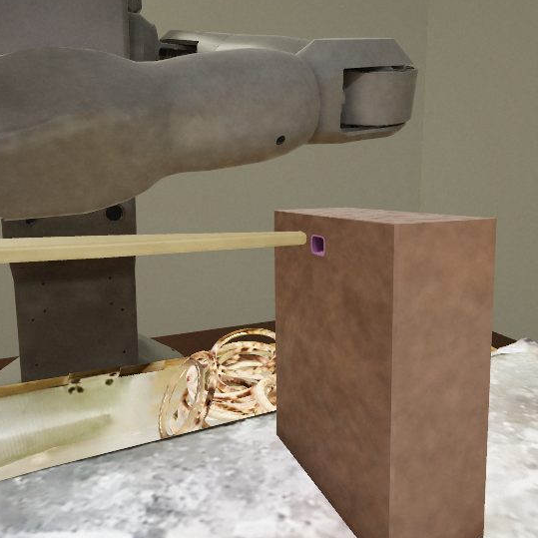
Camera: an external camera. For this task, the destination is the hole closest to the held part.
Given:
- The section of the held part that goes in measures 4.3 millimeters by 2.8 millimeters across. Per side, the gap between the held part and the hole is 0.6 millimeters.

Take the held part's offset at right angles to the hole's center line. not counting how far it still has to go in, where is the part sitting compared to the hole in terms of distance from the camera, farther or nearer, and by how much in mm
nearer, 4.1 mm
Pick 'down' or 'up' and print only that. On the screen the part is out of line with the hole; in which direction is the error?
up
